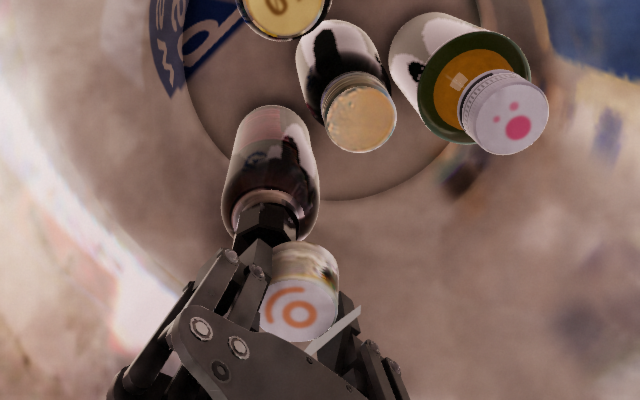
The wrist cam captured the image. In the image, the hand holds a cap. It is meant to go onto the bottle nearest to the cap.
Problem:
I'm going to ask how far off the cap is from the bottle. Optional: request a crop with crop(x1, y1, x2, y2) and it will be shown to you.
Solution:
crop(170, 150, 420, 400)
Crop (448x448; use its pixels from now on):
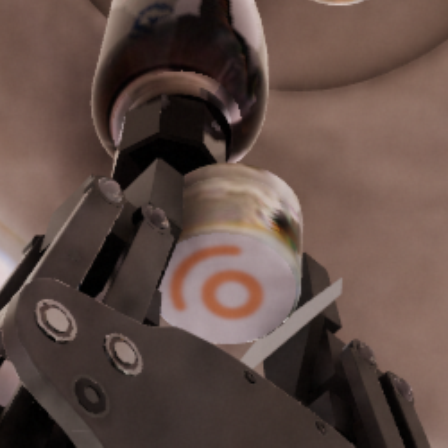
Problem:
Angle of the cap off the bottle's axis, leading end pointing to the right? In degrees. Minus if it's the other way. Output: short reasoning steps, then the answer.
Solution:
Leading end at (229, 224)
20 mm back along its center line: (224, 286)
If it were straight, that would be at (231, 287)
The difference has a component of 6.3 px to the left
At about 5.14 px/mm, that's 6.3 / 5.14 = 1.2 mm
Its tail end leans asin(1.2 / 20) = 3° that way, so its leading end points to the right
Answer: 3
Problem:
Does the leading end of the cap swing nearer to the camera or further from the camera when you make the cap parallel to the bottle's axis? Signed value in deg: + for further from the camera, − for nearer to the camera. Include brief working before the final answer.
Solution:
If it were straight, the cap would be seen about 38° from end-on
It's seen about 37° from end-on
Its tail end leans 38 - 37 = 1° nearer to the camera, so its leading end points further from the camera
Answer: -1
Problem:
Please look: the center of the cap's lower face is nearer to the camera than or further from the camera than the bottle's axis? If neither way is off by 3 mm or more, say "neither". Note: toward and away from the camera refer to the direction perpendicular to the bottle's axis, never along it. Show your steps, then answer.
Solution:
Leading end at (229, 224), bottle at (167, 181)
Gap along the axis ≈ 12.5 mm
Pushed straight on, it lands at (228, 190)
Its miss has a component of 7.5 px further from the camera
Scale that way ≈ 3.62 px/mm
Offset = 7.5 / 3.62 = 2.1 mm
Answer: neither
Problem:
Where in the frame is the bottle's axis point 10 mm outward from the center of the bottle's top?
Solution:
(165, 208)
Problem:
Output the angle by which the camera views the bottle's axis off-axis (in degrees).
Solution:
35 degrees
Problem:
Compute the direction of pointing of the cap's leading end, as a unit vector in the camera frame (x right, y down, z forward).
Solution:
[0.00, -0.46, 0.89]
